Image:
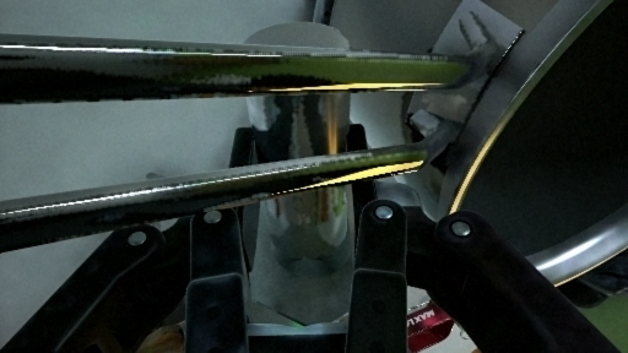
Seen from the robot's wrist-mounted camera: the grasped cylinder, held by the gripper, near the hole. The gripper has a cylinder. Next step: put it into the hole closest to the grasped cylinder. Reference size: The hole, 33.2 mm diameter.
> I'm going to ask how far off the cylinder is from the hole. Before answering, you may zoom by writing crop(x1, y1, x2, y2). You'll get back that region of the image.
crop(170, 33, 490, 353)
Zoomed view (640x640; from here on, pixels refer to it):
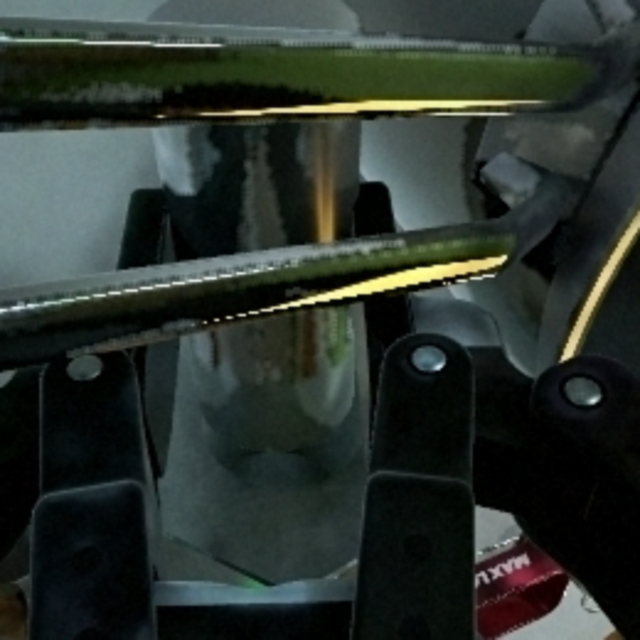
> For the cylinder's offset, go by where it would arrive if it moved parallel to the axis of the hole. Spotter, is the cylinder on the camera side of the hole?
No
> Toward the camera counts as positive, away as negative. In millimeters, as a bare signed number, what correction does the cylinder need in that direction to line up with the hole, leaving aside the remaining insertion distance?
4
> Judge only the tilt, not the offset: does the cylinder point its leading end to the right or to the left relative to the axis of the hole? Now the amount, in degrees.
4 degrees right
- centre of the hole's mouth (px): [283, 419]
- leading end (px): [275, 389]
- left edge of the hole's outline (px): [202, 415]
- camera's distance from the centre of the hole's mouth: 18.9 cm
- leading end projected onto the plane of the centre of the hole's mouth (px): [274, 404]
